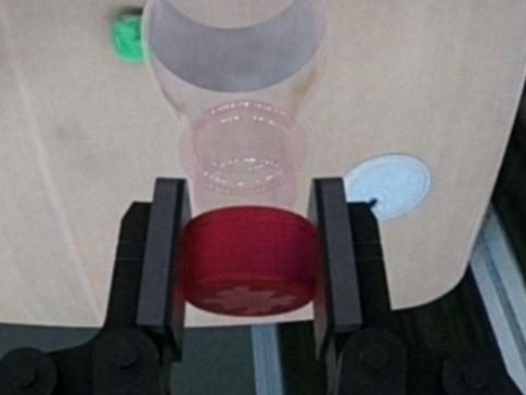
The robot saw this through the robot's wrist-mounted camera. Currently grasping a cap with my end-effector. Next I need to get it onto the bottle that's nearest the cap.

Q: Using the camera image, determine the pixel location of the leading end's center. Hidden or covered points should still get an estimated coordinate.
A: (249, 233)

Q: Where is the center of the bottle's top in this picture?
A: (246, 196)

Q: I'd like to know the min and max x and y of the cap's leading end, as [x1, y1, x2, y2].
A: [184, 204, 314, 257]

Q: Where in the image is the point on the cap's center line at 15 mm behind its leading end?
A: (249, 295)

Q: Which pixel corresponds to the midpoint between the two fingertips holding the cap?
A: (249, 222)

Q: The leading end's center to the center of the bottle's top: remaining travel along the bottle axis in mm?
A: 11.4 mm

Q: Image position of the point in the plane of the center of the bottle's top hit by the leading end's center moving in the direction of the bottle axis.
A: (246, 196)

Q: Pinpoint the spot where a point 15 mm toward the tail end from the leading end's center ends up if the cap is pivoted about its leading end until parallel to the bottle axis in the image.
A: (253, 287)

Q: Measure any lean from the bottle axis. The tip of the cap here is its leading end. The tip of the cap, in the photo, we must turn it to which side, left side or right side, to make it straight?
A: left

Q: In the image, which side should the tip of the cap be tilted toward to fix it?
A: Left

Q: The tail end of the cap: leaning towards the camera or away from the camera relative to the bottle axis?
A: away

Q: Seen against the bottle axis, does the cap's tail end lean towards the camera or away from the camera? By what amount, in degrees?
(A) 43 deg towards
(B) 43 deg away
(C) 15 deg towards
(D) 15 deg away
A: D

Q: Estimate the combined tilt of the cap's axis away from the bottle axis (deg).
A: 15 deg
